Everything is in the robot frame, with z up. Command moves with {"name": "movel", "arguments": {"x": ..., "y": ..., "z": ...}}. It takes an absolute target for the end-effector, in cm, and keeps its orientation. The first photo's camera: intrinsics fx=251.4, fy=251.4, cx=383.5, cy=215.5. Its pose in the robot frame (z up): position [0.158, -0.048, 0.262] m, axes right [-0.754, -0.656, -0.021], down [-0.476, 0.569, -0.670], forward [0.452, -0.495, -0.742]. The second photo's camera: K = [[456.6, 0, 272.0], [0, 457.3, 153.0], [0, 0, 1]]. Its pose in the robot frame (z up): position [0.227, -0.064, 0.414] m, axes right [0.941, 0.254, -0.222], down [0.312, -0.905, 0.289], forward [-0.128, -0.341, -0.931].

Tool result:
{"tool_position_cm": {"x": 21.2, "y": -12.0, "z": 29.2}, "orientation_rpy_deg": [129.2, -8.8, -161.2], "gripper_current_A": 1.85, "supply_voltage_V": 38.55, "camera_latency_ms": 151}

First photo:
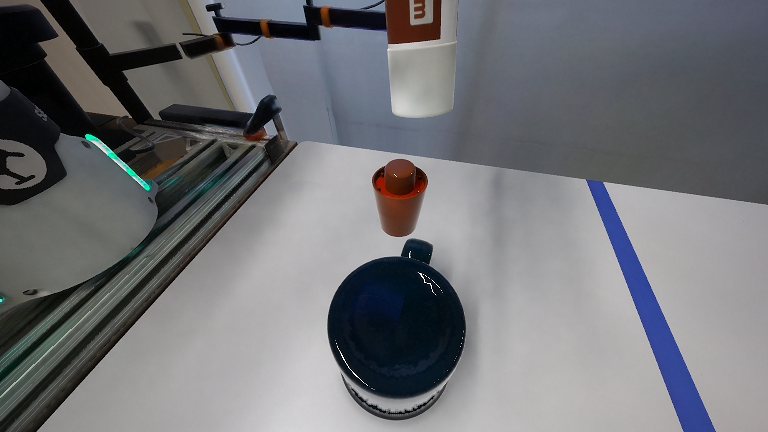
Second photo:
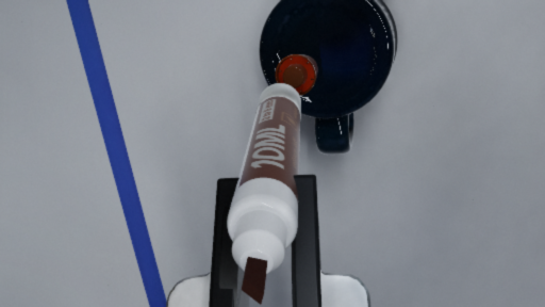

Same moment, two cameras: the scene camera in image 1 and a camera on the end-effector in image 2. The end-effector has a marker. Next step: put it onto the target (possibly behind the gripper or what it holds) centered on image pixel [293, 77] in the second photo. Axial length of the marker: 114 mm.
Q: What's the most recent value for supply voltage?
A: 38.55 V
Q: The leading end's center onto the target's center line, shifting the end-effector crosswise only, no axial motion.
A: {"name": "movel", "arguments": {"x": 21.2, "y": -11.1, "z": 29.2}}
